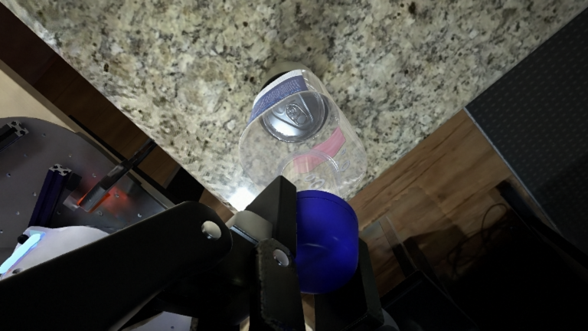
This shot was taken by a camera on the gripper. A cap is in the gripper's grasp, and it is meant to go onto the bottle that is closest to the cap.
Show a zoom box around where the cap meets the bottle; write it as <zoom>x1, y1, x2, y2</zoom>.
<zoom>210, 130, 380, 300</zoom>
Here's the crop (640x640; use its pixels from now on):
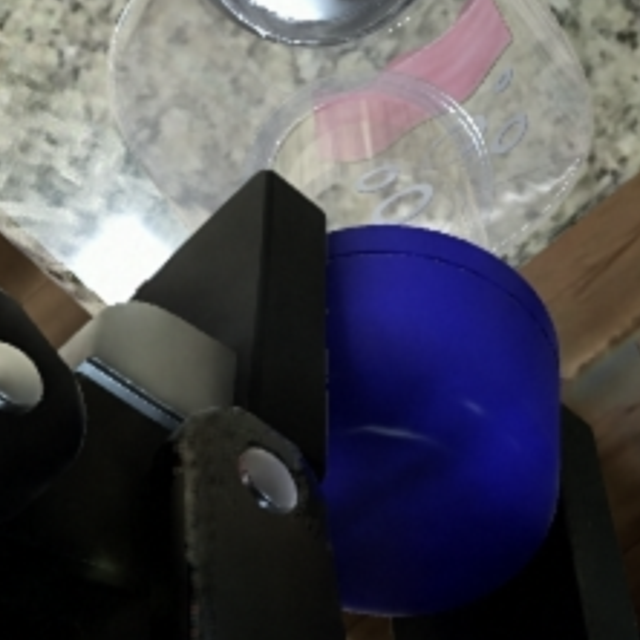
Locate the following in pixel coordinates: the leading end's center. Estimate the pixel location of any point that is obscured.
(393, 353)
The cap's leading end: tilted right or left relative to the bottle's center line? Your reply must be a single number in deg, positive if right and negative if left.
10
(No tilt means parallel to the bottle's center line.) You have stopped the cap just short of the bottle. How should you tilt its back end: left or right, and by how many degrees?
Right, 10°
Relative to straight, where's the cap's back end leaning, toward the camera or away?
It's leaning away from the camera.
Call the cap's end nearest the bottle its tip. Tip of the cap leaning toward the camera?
Yes
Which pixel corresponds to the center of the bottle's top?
(378, 261)
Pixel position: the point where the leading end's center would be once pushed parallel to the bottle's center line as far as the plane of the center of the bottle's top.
(372, 229)
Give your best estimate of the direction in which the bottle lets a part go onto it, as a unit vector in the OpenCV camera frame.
[-0.03, -0.34, 0.94]
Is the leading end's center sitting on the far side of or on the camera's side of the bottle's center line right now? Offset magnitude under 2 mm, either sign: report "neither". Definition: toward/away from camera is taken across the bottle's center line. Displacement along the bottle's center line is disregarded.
Camera's side
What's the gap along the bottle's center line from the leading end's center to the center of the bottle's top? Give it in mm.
28.9 mm
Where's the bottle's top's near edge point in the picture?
(361, 158)
